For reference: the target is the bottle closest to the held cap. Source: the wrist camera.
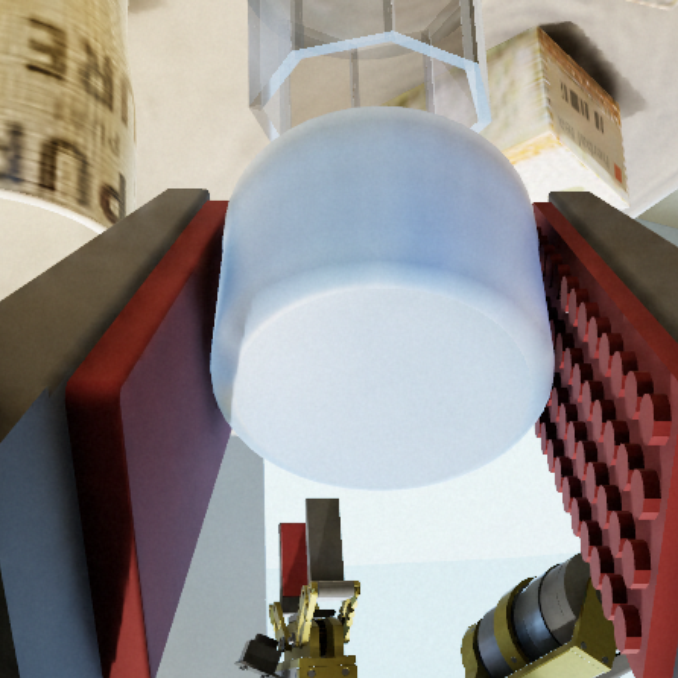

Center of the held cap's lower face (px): (380, 238)
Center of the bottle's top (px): (372, 114)
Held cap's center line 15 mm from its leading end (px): (382, 339)
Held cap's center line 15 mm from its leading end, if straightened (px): (386, 373)
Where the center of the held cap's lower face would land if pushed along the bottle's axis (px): (374, 112)
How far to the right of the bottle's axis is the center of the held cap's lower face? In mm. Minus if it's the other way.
0.2
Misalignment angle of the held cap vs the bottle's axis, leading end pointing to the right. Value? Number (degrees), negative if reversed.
1
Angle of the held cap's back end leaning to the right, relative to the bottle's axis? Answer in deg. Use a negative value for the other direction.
-1
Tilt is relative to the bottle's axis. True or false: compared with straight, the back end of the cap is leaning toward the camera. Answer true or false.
true
